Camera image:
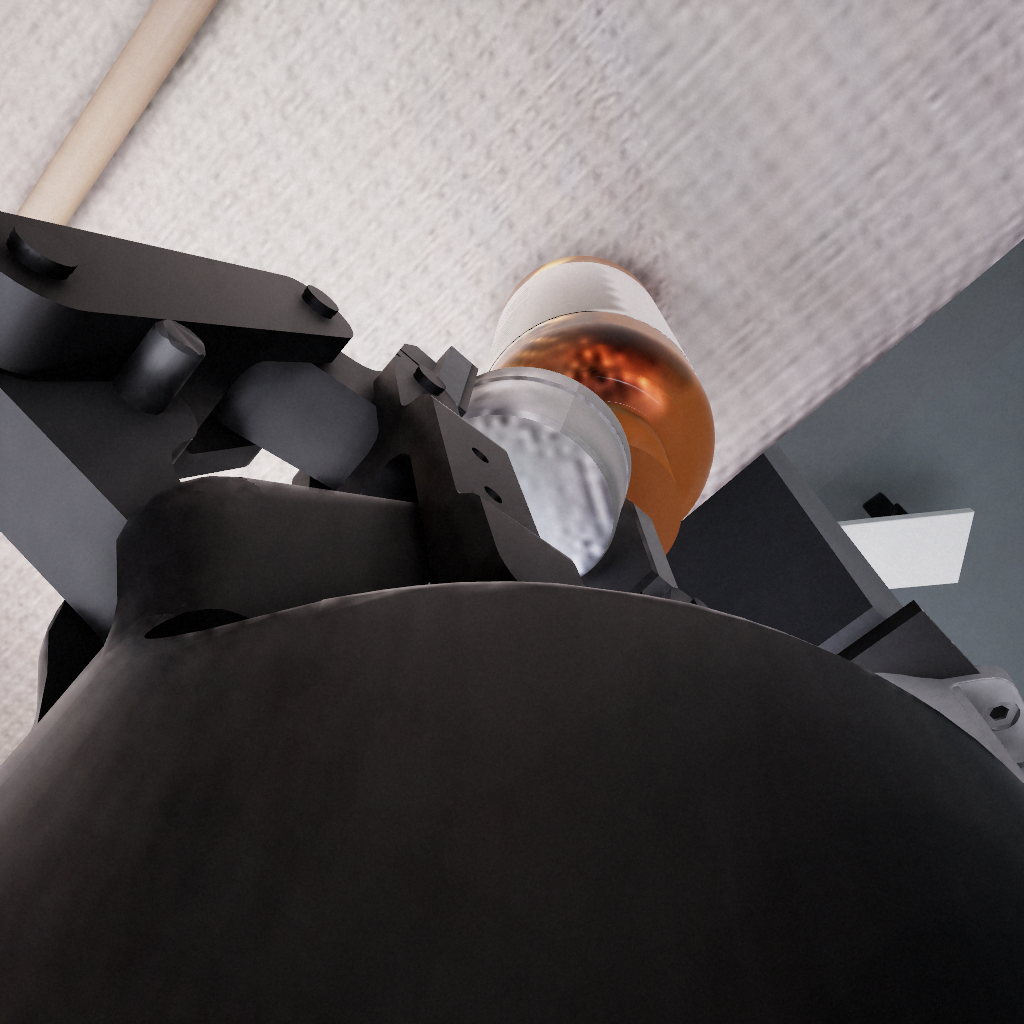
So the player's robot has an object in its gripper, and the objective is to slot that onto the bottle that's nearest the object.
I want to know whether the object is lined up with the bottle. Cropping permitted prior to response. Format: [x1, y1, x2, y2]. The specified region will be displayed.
[350, 100, 920, 670]
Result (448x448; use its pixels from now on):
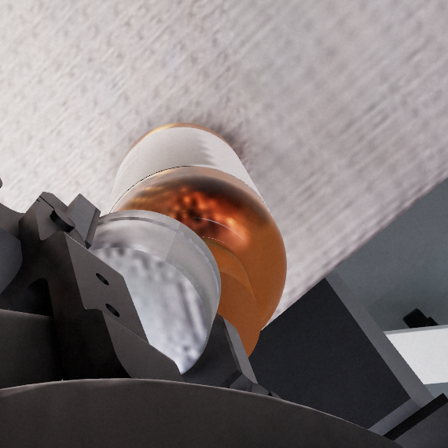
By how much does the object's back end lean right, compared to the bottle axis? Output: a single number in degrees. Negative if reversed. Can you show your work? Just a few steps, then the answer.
Leading end at [140, 283]
10 mm back along its center line: [133, 303]
If it were straight, that would be at [140, 298]
The difference has a component of 8.3 px left
At about 4.13 px/mm, that's 8.3 / 4.13 = 2.0 mm
Its back end leans asin(2.0 / 10) = 12° that way, so its leading end points right
Answer: -12
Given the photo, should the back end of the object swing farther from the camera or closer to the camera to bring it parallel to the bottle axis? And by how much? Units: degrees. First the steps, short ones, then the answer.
Leading end at [140, 283]
10 mm back along its center line: [133, 303]
If it were straight, that would be at [140, 298]
The difference has a component of 4.8 px farther from the camera
At about 3.82 px/mm, that's 4.8 / 3.82 = 1.3 mm
Its back end leans asin(1.3 / 10) = 7° that way, so its leading end points closer to the camera
Answer: closer, 7°
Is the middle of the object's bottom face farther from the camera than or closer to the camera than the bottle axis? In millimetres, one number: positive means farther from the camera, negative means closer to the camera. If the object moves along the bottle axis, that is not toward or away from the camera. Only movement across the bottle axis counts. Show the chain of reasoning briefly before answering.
Leading end at [140, 283], bottle at [197, 327]
Gap along the axis ≈ 5.1 mm
Pushed straight on, it lands at [140, 276]
Its miss has a component of 57.8 px closer to the camera
Scale that way ≈ 3.46 px/mm
Offset = 57.8 / 3.46 = 16.7 mm
Answer: -16.7
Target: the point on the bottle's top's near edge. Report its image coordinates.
[191, 268]
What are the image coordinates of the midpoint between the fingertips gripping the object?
[132, 297]
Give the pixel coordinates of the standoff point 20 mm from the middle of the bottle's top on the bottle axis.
[204, 362]
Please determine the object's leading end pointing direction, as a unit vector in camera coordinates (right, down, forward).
[0.19, -0.54, 0.82]
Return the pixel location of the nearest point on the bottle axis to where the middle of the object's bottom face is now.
[199, 335]
